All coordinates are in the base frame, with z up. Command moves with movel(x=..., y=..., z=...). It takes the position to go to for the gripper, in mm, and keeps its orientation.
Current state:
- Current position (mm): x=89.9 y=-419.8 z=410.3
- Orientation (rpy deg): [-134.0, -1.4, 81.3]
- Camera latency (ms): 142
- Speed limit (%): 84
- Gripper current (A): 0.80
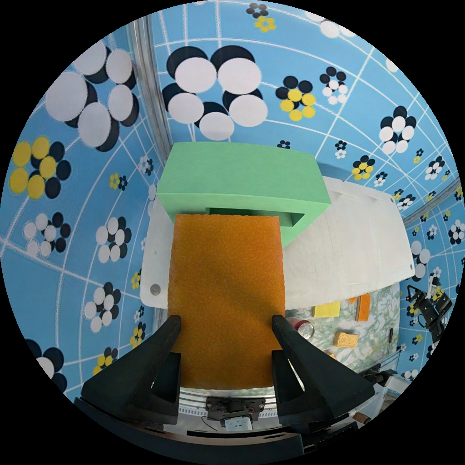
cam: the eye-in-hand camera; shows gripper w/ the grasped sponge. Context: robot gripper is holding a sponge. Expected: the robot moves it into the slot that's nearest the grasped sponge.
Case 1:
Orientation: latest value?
[-134.0, -1.4, 81.3]

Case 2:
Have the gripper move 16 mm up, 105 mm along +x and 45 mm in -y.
movel(x=194.9, y=-464.8, z=426.3)
